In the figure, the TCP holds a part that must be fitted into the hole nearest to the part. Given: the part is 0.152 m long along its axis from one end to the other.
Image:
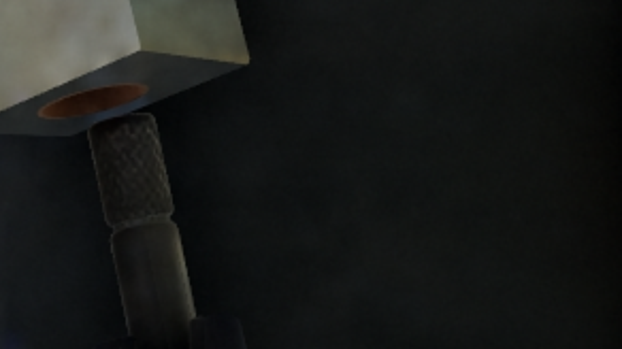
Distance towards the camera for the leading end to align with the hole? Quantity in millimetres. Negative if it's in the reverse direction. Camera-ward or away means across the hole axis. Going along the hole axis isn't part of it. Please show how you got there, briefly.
Leading end at (120, 119), hole at (93, 101)
Gap along the axis ≈ 1.3 mm
Pushed straight in, it lands at (117, 110)
Its miss has a component of 14.1 px farther from the camera
Scale that way ≈ 1.7 px/mm
Offset = 14.1 / 1.7 = 8.3 mm
Answer: 8.3
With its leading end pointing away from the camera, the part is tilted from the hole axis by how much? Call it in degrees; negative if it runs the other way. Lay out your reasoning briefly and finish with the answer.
If it were straight, the part would be seen about 78° from end-on
It's seen about 81° from end-on
Its tail end leans 81 - 78 = 3° farther from the camera, so its leading end points closer to the camera
Answer: -3
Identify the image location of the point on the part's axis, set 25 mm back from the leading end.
(157, 303)
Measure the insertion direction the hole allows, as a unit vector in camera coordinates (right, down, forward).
[-0.23, -0.97, 0.13]
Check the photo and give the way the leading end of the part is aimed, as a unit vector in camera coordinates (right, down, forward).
[-0.20, -0.98, 0.07]
